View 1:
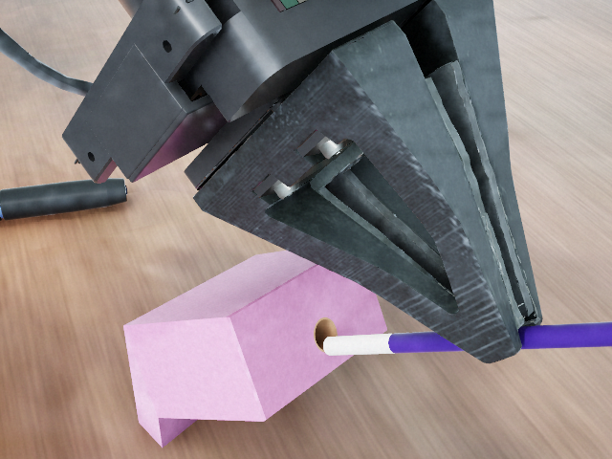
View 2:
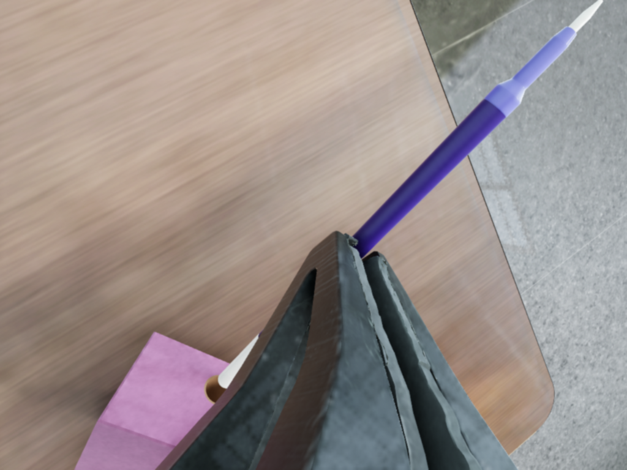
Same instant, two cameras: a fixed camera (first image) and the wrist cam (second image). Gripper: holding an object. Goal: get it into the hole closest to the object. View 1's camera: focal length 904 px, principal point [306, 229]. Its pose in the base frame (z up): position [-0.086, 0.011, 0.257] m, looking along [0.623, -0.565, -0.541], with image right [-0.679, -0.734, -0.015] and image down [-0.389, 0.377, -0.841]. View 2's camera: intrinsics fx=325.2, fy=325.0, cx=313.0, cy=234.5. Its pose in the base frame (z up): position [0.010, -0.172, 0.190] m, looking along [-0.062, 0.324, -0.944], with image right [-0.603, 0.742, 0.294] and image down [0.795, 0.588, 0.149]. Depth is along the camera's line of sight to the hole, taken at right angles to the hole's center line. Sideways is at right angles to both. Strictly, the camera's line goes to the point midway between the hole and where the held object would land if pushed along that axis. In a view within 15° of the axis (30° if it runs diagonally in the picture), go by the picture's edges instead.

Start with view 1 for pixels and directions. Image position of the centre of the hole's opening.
[325, 334]
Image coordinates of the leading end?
[330, 346]
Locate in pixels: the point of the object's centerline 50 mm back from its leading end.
[465, 340]
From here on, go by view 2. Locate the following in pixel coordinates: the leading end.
[225, 380]
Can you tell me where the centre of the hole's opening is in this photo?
[219, 389]
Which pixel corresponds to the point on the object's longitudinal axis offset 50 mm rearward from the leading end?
[313, 291]
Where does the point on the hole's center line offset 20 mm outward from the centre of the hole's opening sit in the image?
[245, 354]
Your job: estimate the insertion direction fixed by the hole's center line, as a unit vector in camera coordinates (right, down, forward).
[-0.52, 0.73, 0.44]
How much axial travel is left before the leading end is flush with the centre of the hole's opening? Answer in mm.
1.0 mm
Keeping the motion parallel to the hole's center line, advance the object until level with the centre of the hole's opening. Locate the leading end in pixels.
[224, 381]
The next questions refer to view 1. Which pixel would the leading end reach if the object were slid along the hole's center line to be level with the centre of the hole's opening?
[327, 346]
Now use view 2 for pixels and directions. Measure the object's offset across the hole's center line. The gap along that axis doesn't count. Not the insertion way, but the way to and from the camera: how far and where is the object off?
3.3 mm too far from the camera
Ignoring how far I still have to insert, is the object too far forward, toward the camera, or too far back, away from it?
It's too far back.
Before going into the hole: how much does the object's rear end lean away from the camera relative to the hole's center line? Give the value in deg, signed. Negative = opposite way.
-0.4
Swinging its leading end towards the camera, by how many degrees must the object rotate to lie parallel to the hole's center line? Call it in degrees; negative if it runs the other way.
0.4
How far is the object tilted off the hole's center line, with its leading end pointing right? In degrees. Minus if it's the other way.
-5.1
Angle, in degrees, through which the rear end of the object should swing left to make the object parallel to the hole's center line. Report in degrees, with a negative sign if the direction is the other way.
5.1
